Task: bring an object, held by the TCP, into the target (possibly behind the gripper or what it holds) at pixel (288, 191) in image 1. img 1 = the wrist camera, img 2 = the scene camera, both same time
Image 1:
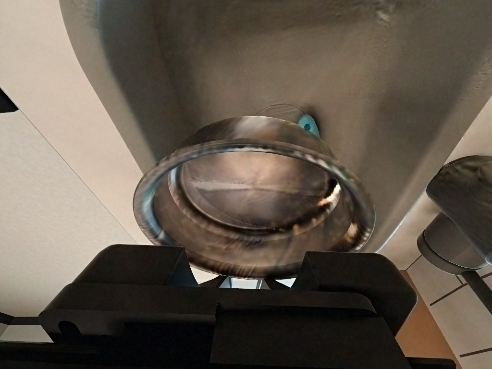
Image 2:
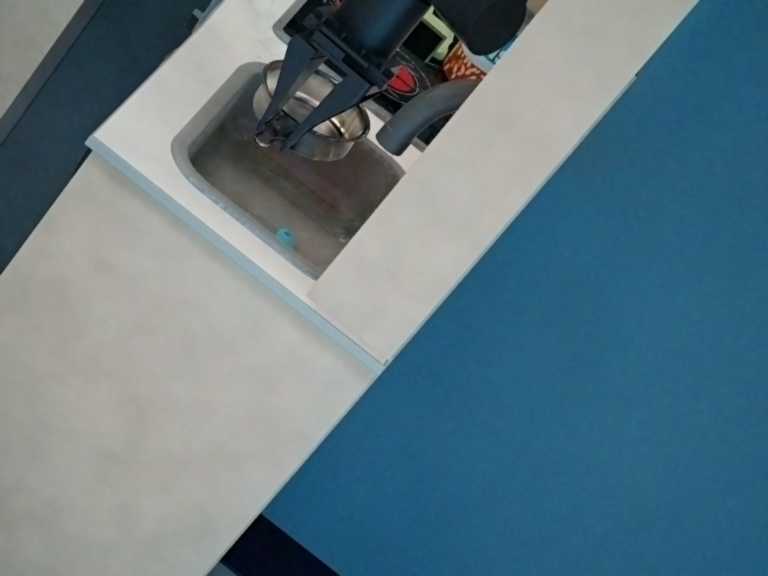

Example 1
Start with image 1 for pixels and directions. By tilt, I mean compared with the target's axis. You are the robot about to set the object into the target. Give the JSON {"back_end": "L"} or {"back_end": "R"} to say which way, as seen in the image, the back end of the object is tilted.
{"back_end": "L"}
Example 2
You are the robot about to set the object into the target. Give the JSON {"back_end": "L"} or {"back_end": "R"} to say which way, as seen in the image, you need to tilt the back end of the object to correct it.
{"back_end": "R"}
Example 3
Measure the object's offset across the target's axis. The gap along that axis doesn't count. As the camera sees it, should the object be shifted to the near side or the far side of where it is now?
the far side
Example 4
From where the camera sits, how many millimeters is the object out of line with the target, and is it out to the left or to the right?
20.6 mm, to the left
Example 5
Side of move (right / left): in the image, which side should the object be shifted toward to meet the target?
Right
